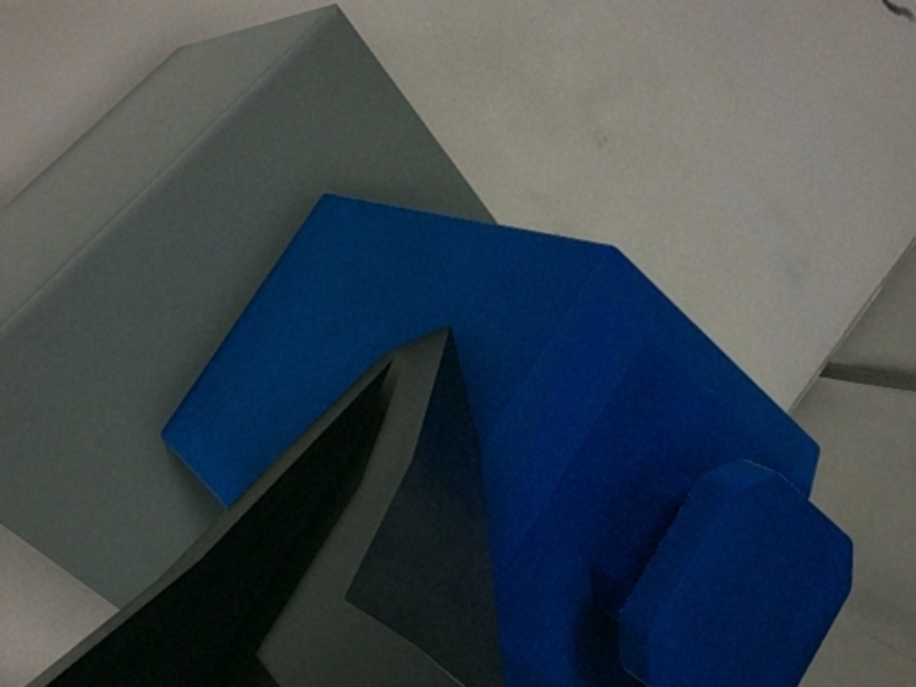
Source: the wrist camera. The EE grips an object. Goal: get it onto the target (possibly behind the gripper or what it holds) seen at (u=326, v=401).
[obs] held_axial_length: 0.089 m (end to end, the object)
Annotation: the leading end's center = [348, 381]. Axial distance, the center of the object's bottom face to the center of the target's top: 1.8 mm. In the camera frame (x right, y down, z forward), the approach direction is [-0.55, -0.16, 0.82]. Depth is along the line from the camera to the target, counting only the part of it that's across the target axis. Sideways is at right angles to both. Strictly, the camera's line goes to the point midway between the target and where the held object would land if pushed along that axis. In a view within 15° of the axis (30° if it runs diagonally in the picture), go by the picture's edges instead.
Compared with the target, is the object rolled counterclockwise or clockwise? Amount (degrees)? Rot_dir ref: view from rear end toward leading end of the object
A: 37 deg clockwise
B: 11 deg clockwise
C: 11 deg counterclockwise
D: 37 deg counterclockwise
C
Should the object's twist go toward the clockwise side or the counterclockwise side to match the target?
clockwise
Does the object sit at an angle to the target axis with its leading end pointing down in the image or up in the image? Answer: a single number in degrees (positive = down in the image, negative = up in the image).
-3
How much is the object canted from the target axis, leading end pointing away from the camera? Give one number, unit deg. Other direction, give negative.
1
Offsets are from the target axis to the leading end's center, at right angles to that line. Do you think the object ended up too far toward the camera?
No
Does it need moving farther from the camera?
No.
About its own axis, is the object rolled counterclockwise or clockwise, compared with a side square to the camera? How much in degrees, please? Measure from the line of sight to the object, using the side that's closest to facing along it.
Clockwise, 4 deg
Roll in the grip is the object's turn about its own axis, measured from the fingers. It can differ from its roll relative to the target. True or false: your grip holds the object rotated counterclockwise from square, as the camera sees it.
True
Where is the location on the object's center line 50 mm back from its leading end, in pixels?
[519, 477]
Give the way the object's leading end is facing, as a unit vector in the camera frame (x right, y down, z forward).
[-0.52, -0.20, 0.83]
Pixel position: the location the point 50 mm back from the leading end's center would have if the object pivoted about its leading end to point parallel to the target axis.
[530, 460]
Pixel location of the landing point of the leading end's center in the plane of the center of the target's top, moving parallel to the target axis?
[343, 379]
